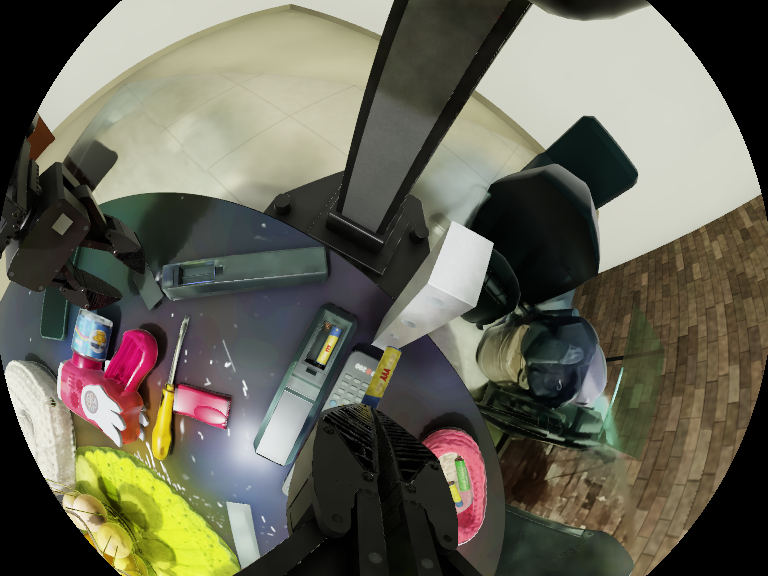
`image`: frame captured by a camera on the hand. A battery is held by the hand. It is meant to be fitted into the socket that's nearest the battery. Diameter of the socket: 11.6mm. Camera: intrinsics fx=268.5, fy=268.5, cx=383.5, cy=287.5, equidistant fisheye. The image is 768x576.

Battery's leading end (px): (394, 348)
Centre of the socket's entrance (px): (409, 323)
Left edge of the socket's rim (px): (400, 320)
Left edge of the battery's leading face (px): (387, 345)
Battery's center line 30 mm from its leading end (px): (375, 391)
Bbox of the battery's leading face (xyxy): [387, 344, 402, 352]
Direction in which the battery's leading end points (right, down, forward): [0.41, -0.83, 0.39]
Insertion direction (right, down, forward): [0.41, -0.84, 0.36]
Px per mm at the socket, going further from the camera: 0.4
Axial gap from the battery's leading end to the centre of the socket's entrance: 19.1 mm
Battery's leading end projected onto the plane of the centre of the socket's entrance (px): (406, 322)
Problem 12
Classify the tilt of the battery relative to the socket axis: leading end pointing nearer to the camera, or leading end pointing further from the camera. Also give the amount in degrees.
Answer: Further, 1.9°
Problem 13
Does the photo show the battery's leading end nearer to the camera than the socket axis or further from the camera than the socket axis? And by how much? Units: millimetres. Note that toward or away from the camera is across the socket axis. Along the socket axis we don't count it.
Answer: Hard to tell from this view: probably between 8.0 mm nearer and 2.0 mm further. A closer look or another angle would help.
